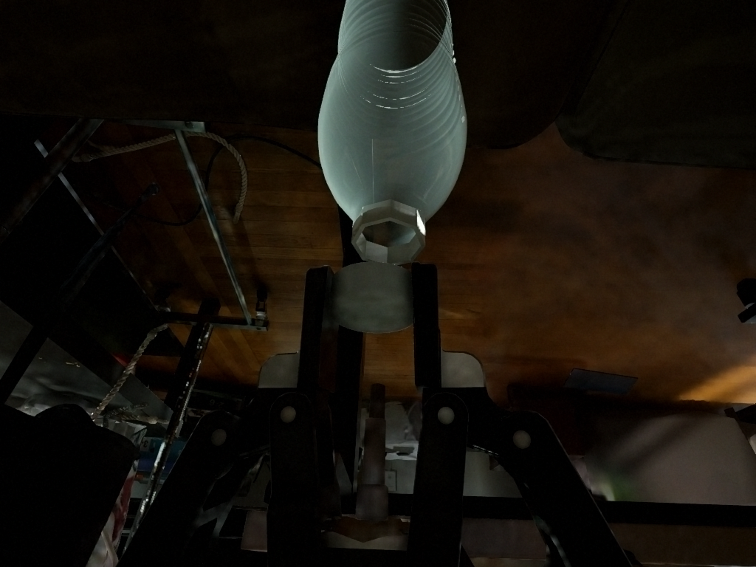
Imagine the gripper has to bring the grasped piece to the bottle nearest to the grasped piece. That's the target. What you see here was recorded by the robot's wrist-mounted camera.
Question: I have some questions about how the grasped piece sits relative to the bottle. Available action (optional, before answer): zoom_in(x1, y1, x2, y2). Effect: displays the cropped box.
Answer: zoom_in(310, 180, 460, 330)
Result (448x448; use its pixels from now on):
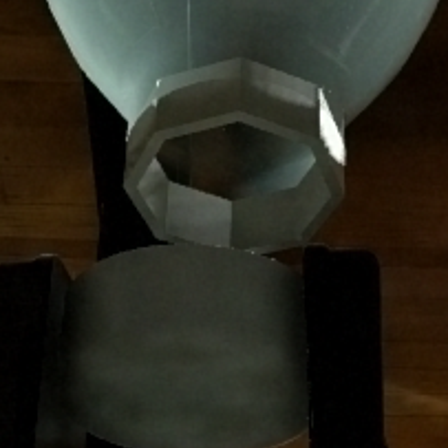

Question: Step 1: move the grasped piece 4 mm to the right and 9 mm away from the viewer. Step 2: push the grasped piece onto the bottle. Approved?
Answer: No. That move goes the wrong way. Tilt the grasped piece's tail end 7° toward the viewer, pivoting on its leading end. Move the grasped piece 4 mm to the right and 9 mm toward the viewer. Then guide it straight on.

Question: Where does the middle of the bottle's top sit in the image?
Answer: [234, 192]

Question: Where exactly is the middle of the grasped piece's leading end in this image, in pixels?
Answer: [195, 313]

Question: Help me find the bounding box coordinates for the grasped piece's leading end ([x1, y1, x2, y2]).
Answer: [63, 242, 327, 371]

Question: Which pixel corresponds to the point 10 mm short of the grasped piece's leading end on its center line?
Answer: [191, 393]

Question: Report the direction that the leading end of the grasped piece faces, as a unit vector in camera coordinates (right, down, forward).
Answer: [0.04, -0.87, 0.49]

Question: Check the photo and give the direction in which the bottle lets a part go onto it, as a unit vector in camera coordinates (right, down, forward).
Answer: [0.03, -0.81, 0.59]

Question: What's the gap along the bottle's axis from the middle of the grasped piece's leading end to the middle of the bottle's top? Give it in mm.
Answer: 11 mm

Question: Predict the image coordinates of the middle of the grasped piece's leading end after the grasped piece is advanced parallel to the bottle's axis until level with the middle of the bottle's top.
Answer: [198, 240]

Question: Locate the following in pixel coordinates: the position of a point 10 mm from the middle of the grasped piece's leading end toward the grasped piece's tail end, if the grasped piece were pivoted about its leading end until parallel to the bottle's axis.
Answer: [192, 388]
